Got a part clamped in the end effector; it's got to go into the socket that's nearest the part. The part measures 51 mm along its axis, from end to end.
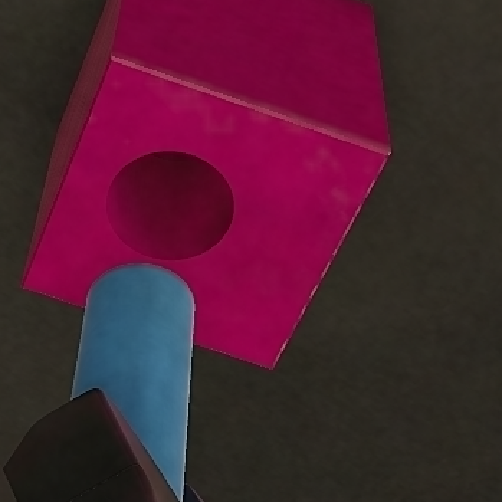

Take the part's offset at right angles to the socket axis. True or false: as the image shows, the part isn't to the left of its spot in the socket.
False

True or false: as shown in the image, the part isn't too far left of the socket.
False

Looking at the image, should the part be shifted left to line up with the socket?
No

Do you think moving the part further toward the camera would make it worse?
No

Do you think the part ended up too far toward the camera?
No
